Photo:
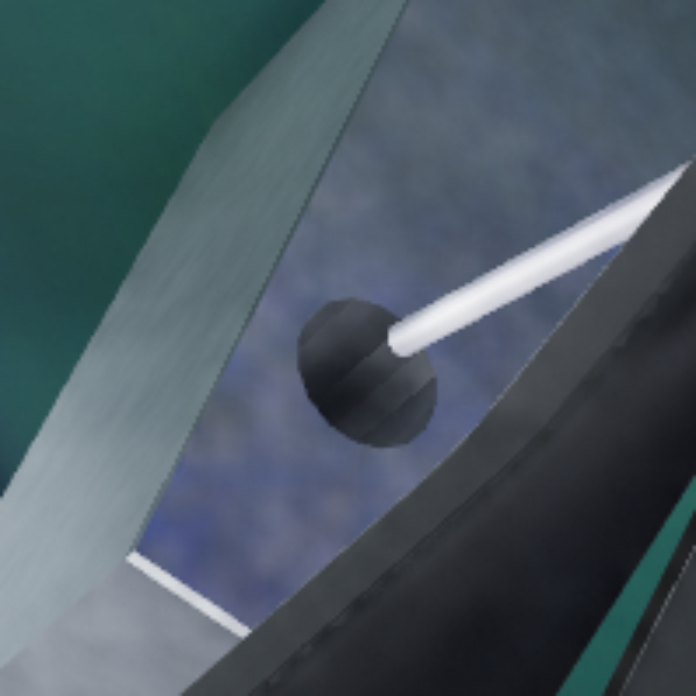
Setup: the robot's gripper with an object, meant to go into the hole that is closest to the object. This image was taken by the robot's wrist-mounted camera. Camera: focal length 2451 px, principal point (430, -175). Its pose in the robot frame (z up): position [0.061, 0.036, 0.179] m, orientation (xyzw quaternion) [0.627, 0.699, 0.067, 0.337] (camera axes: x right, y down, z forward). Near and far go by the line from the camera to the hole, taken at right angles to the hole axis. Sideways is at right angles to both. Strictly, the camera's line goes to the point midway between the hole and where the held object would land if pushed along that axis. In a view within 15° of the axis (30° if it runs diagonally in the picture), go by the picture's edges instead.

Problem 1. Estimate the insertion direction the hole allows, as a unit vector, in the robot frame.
[0.83, -0.56, 0.00]
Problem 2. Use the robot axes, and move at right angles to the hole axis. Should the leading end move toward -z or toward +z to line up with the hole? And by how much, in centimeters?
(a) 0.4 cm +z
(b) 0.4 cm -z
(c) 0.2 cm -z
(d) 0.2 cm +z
b
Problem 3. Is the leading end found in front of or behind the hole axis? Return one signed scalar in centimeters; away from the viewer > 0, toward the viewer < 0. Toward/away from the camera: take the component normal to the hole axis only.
-0.4
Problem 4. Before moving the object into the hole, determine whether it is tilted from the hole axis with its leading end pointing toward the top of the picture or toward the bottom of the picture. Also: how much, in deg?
8° up
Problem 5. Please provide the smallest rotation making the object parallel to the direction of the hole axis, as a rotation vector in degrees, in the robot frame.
[-2, -3, 7]
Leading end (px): (398, 341)
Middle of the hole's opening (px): (367, 372)
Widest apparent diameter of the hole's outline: 163 px
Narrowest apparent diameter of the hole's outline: 123 px
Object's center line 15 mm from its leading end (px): (527, 271)
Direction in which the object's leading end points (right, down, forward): [-0.57, 0.45, 0.69]
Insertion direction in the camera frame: [-0.51, 0.57, 0.64]
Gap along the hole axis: 1.0 cm
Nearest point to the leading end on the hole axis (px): (436, 312)
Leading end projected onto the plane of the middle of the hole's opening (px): (329, 401)
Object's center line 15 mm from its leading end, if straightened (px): (513, 242)
